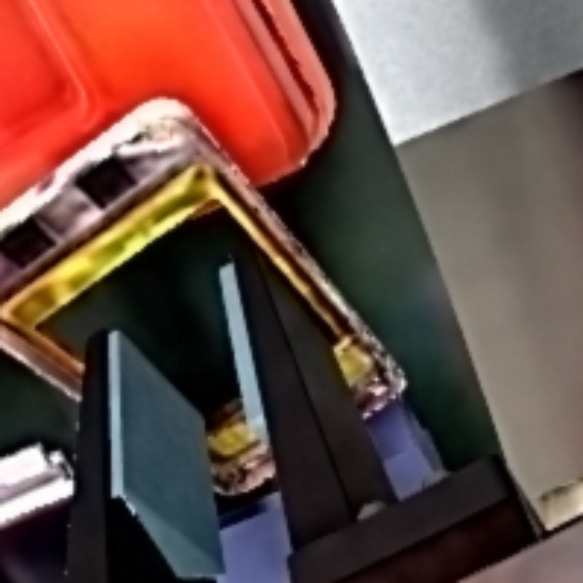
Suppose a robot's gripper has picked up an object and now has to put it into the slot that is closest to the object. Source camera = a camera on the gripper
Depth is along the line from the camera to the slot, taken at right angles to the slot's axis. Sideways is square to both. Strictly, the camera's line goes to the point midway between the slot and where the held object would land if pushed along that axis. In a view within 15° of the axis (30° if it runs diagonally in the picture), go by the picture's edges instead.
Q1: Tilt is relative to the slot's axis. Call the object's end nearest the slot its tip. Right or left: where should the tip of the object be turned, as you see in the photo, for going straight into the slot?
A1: left
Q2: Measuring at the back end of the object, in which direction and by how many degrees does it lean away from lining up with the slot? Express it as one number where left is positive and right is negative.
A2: +6.3°
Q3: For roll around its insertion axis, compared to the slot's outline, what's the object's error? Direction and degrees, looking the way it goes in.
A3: Counterclockwise 6.7°
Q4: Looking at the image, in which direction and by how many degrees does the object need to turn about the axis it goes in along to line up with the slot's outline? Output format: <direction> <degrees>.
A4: clockwise 6.7
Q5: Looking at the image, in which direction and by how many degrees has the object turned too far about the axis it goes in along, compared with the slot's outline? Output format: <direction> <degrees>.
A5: counterclockwise 6.7
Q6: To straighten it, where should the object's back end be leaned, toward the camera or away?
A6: It should be leaned away from the camera.
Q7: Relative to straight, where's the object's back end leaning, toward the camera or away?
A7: It's leaning toward the camera.
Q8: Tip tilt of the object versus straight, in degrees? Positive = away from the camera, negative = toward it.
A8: +2.0°
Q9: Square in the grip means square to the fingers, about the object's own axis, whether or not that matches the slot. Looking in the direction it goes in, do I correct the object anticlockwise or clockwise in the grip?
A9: clockwise
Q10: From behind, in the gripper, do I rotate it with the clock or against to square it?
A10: with
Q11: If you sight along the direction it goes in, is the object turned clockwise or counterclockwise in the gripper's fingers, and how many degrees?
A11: Counterclockwise, 6.0 degrees
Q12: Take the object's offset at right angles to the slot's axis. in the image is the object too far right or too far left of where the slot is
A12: too far right
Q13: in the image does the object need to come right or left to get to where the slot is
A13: left
